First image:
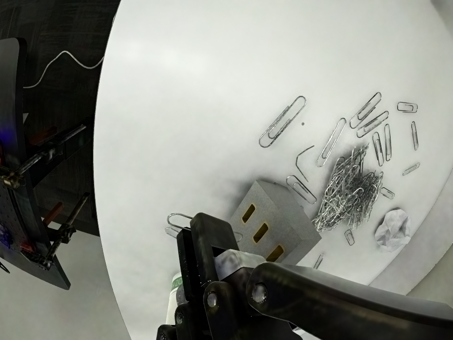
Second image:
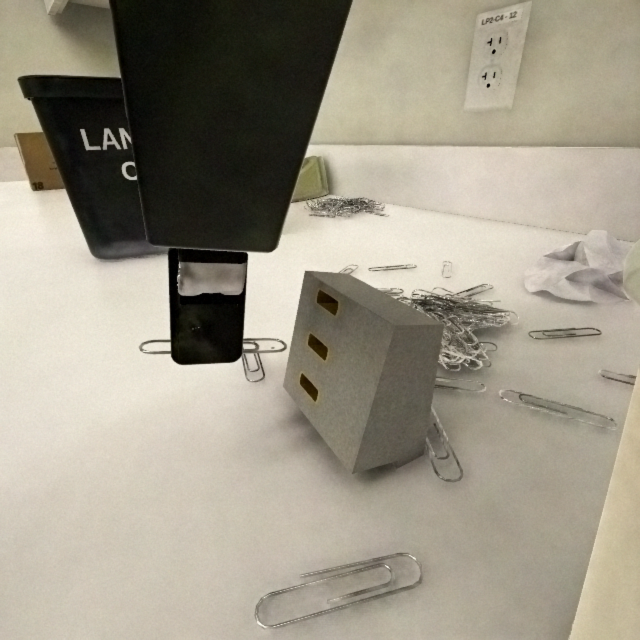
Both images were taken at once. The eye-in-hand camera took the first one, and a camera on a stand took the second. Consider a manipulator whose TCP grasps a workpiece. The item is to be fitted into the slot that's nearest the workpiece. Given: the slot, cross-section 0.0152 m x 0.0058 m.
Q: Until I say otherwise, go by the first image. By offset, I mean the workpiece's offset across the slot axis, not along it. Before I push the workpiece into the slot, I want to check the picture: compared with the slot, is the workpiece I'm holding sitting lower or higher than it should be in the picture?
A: lower
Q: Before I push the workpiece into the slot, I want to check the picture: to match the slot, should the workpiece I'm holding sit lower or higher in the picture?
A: higher
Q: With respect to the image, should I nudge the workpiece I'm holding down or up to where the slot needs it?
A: up
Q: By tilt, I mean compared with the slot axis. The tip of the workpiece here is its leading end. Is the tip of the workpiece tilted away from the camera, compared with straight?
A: Yes
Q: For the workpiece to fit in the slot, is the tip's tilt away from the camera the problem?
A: Yes
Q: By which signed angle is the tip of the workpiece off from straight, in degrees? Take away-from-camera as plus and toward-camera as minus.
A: +6°
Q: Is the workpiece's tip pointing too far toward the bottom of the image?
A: Yes
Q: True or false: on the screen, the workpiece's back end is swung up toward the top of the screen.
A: True
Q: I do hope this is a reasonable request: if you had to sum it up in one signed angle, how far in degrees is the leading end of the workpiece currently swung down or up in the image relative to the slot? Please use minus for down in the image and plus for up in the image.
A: -10°
